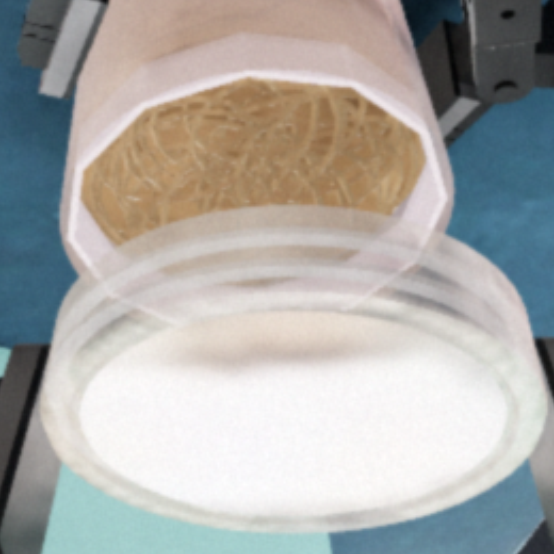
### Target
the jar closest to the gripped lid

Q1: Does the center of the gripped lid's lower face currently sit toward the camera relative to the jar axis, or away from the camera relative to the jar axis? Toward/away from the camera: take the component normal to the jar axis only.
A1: Away

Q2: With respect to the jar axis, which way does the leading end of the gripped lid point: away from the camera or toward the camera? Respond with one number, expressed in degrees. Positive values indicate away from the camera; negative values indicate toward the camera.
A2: -2

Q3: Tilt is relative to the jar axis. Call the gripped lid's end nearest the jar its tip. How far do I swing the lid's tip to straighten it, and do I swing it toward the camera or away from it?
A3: 2°, away from the camera

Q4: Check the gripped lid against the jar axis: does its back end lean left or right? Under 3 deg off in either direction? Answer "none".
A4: Left

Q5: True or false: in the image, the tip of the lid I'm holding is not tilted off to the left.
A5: True
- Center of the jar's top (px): (253, 219)
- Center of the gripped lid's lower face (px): (290, 354)
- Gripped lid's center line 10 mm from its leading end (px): (291, 408)
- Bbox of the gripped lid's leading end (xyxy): [56, 204, 528, 459]
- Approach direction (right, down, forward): [-0.09, -0.63, 0.77]
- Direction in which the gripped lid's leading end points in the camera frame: [0.01, -0.67, 0.74]
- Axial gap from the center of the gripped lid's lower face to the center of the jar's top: 28.0 mm
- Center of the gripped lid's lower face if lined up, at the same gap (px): (268, 340)
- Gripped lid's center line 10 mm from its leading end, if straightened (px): (297, 406)
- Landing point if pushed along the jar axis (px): (273, 234)
